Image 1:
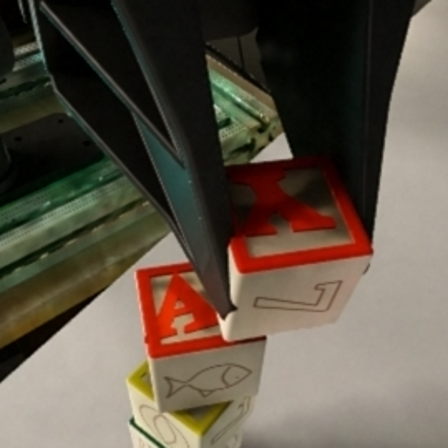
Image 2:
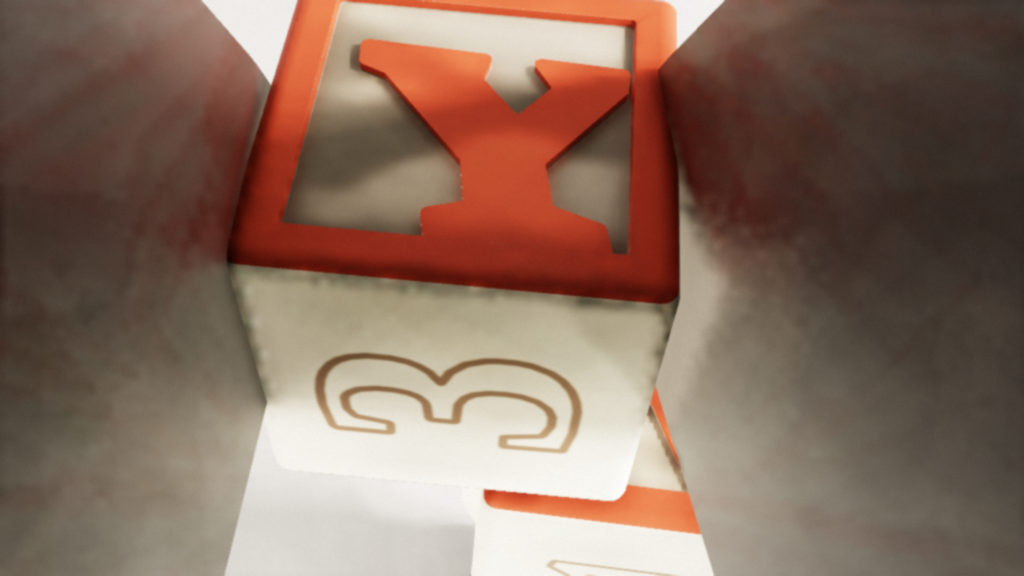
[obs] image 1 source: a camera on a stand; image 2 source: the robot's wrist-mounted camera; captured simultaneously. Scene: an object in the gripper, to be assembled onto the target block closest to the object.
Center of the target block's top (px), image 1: [197, 301]
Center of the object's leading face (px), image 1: [266, 285]
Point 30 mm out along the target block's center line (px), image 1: [196, 215]
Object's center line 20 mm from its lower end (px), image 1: [279, 237]
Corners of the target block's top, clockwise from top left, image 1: [132, 266], [241, 252], [269, 339], [146, 359]
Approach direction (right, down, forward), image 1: [-0.03, 0.60, 0.80]
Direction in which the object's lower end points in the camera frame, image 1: [-0.08, 0.51, 0.86]
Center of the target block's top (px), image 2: [659, 374]
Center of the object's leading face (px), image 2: [467, 344]
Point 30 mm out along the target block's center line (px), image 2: [733, 200]
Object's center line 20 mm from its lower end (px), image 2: [470, 206]
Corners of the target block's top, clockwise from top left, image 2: [519, 220], [815, 260], [821, 552], [479, 506]
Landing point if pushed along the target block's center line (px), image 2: [466, 354]
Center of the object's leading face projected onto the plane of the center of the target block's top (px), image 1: [265, 290]
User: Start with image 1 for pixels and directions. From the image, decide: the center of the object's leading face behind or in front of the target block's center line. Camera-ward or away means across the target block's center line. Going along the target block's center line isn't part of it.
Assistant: Behind
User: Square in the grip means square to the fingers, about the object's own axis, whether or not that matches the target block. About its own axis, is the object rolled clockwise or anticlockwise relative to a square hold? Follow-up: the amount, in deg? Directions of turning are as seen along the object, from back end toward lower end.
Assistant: Clockwise, 7.5°
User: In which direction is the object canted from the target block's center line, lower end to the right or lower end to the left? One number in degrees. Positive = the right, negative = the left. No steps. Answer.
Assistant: -3.5
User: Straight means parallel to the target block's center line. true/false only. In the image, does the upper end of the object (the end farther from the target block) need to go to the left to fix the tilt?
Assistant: true
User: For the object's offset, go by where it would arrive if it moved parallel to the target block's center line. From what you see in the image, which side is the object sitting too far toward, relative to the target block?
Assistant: The right
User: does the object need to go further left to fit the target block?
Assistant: yes
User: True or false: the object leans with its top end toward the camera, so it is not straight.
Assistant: True
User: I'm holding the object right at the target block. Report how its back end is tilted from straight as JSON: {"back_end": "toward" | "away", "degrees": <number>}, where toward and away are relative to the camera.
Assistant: {"back_end": "toward", "degrees": 6.1}
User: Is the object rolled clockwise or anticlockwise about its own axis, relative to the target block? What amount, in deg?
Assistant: Anticlockwise, 1.7°
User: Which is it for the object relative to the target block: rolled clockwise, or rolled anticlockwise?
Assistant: Anticlockwise
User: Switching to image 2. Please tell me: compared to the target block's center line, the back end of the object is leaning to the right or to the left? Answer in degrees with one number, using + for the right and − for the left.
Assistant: -2.5
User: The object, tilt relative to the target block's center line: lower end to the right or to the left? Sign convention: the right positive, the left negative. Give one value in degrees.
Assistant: 2.5
